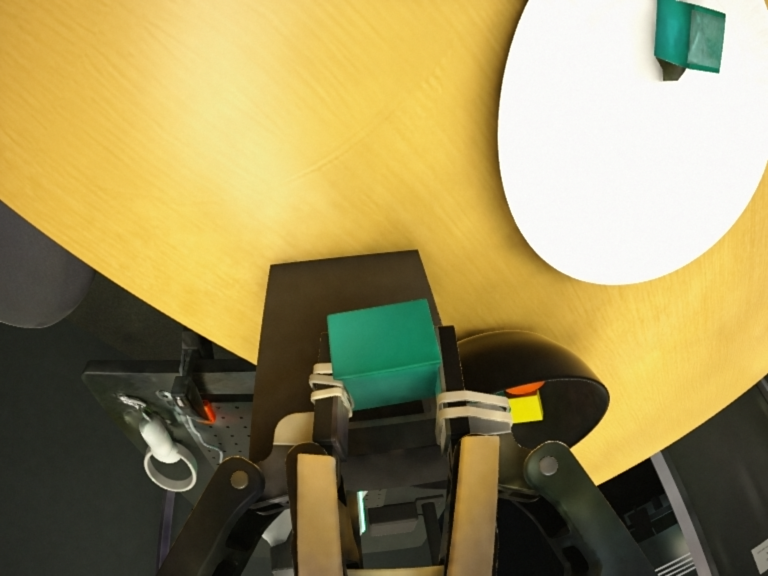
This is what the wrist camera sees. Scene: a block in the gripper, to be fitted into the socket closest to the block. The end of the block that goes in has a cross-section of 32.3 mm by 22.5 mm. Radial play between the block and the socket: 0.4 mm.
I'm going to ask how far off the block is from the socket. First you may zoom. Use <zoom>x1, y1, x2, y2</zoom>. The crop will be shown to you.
<zoom>300, 280, 490, 470</zoom>
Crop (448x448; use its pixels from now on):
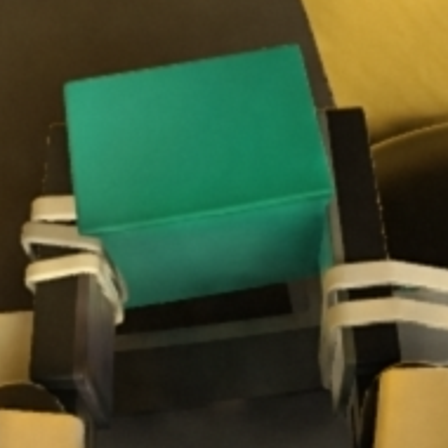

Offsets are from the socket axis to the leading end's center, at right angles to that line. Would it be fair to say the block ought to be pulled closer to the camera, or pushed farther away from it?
pulled

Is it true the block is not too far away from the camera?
No

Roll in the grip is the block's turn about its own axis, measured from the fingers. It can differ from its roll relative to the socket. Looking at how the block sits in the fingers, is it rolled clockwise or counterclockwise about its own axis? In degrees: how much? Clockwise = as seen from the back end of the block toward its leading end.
counterclockwise, 6°

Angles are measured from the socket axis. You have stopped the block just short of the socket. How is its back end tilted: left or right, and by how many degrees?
Left, 3°

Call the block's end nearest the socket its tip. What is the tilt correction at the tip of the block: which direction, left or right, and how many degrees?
Left, 3°

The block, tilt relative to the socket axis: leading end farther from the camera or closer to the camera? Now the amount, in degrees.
farther, 15°

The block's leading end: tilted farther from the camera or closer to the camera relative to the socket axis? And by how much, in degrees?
farther, 15°

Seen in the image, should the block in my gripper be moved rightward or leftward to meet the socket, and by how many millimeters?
Leftward, 2 mm

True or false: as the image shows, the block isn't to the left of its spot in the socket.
True

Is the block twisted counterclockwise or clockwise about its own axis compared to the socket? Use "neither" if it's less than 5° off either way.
neither

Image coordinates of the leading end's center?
(209, 228)

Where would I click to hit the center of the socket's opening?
(199, 264)

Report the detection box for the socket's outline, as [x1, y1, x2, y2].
[95, 197, 311, 336]

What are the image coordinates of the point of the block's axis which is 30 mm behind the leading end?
(194, 149)

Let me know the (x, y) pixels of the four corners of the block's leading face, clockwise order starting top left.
(103, 181), (294, 149), (322, 276), (118, 310)

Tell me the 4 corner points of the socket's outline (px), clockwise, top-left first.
(95, 219), (284, 197), (311, 310), (103, 336)

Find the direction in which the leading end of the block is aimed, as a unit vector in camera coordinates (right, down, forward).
[0.08, 0.55, 0.83]

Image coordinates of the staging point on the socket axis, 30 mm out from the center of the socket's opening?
(193, 147)

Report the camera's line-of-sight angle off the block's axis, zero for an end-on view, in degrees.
21°

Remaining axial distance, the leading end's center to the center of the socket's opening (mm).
7 mm

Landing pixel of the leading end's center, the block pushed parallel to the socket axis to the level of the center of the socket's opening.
(210, 252)
